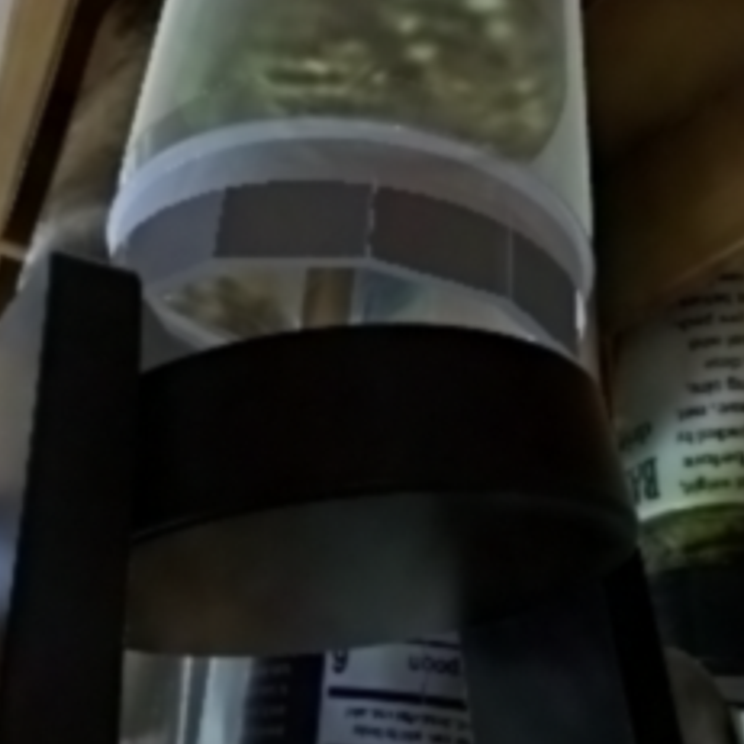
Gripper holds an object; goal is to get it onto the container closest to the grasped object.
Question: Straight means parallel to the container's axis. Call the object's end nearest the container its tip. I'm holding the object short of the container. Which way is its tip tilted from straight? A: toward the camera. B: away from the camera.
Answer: B
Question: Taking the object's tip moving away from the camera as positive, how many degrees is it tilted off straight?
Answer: 3°
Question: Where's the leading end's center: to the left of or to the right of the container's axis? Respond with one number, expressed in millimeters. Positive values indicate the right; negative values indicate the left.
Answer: 0.2
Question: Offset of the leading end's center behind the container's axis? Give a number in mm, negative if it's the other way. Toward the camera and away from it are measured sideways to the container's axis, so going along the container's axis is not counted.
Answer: 3.6
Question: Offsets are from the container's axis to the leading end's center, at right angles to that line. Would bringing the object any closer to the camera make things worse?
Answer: No
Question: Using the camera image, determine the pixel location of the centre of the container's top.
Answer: (334, 386)
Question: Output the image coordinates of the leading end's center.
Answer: (329, 460)
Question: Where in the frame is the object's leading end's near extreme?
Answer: (341, 318)
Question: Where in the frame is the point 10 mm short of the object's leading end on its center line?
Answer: (342, 565)
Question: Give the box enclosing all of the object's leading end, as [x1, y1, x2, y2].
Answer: [49, 316, 600, 547]
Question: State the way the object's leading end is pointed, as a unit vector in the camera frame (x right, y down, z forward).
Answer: [-0.11, -0.85, 0.51]
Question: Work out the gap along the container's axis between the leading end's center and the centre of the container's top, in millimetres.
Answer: 6.0 mm
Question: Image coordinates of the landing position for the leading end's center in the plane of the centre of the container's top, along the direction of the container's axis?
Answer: (335, 402)
